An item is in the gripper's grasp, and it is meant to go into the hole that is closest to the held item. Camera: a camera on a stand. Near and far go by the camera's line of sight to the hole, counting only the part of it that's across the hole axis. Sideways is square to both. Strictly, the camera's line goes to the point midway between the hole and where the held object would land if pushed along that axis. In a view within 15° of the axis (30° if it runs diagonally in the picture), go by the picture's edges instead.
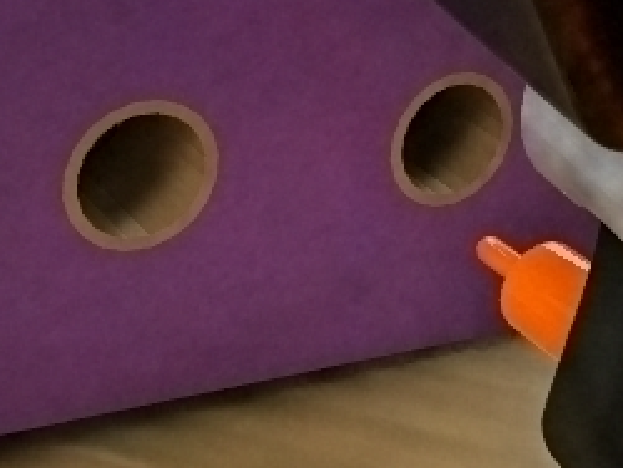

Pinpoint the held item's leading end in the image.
(482, 244)
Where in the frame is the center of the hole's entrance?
(453, 139)
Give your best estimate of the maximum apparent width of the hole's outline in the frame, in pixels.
119 px
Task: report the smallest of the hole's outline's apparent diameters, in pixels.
89 px
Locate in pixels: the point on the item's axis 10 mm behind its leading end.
(545, 288)
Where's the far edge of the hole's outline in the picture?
(489, 165)
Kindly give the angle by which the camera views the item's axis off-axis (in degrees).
43 degrees
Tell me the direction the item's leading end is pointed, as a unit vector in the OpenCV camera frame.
[-0.60, -0.33, 0.73]
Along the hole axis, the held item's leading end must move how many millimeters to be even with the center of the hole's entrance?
5 mm
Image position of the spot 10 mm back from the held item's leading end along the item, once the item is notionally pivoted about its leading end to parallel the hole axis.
(545, 290)
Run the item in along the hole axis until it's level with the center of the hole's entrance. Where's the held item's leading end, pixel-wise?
(452, 222)
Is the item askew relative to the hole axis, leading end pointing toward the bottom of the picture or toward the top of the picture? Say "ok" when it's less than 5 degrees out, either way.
ok
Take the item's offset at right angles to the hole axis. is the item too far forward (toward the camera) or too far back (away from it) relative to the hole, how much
too far back, 6 mm
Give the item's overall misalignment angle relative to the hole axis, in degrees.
1 degree
